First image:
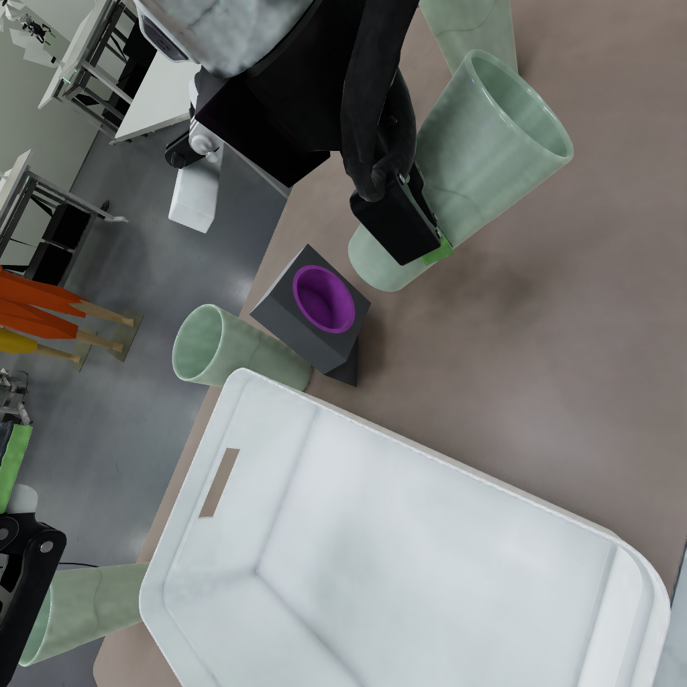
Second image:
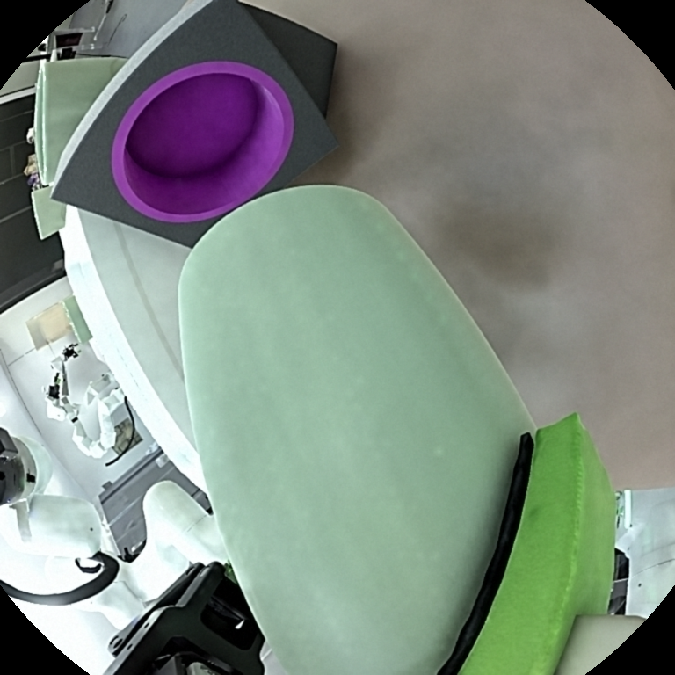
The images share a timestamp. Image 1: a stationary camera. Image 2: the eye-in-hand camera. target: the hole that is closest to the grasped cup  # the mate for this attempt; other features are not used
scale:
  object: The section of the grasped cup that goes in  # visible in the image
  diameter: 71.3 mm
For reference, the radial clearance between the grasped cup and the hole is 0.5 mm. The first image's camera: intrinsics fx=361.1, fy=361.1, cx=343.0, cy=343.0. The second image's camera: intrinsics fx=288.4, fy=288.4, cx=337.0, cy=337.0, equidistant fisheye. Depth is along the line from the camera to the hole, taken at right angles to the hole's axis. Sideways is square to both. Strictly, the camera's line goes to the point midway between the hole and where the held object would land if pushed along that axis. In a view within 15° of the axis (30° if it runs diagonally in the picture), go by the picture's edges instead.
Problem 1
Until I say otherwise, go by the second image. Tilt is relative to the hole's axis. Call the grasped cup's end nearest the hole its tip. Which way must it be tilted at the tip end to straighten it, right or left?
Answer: left

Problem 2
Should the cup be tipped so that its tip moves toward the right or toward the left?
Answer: Its tip should move toward the left.

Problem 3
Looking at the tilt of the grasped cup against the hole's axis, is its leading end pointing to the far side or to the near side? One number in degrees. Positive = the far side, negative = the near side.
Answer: 6

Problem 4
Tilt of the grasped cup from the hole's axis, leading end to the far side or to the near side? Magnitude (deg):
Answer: far side, 6°

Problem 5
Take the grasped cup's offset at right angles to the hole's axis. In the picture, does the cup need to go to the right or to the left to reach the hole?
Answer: It needs to go to the left.

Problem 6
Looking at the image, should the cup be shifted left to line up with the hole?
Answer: Yes

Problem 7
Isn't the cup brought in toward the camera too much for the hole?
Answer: No

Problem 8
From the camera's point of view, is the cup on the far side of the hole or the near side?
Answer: The far side
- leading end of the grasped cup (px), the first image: [377, 262]
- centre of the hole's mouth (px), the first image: [325, 298]
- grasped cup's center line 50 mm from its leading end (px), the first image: [410, 227]
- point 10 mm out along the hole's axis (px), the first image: [331, 293]
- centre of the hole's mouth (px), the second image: [206, 151]
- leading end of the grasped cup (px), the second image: [292, 275]
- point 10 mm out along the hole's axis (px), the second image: [212, 161]
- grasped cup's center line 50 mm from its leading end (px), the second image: [361, 441]
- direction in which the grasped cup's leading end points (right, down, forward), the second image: [-0.38, -0.86, 0.34]
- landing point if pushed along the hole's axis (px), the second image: [220, 151]
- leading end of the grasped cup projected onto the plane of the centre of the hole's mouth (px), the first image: [330, 299]

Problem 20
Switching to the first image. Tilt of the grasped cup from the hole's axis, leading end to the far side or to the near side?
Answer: far side

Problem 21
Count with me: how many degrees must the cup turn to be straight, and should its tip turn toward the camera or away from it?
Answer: 7 degrees, toward the camera.

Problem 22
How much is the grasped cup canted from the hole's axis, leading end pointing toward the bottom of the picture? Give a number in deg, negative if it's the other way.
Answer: 7
